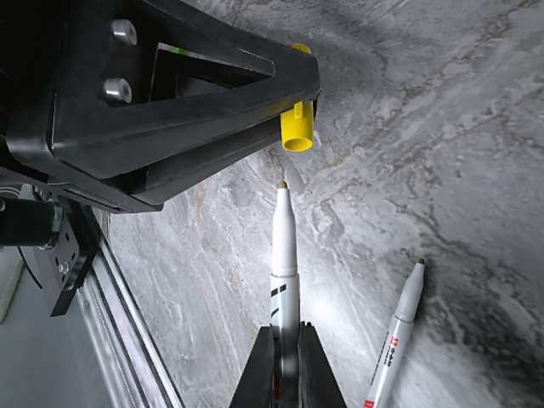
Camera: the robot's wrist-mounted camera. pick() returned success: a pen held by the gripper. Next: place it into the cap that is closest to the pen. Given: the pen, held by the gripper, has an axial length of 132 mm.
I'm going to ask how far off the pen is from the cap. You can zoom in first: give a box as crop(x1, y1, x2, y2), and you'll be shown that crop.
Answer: crop(190, 110, 370, 290)
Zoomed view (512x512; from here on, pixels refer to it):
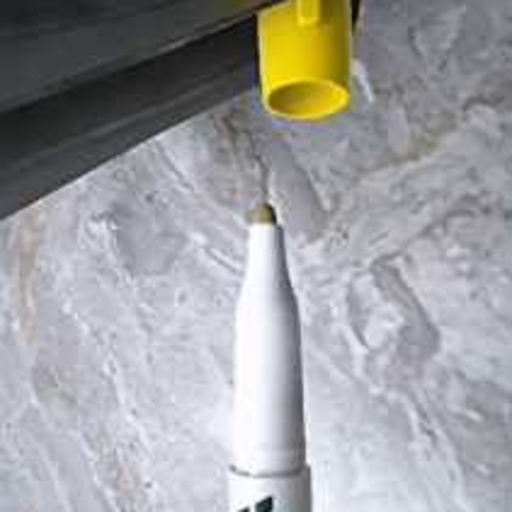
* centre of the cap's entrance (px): [306, 100]
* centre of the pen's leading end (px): [265, 202]
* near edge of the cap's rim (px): [306, 82]
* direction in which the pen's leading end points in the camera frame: [-0.01, -1.00, 0.03]
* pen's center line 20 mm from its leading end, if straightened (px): [267, 365]
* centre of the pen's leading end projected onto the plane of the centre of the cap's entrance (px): [264, 100]
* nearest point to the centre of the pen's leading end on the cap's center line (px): [308, 202]

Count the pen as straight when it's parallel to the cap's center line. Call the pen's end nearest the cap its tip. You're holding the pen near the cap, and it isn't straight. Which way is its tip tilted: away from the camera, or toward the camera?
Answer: toward

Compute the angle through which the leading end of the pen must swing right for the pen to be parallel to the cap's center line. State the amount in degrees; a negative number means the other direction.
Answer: 0
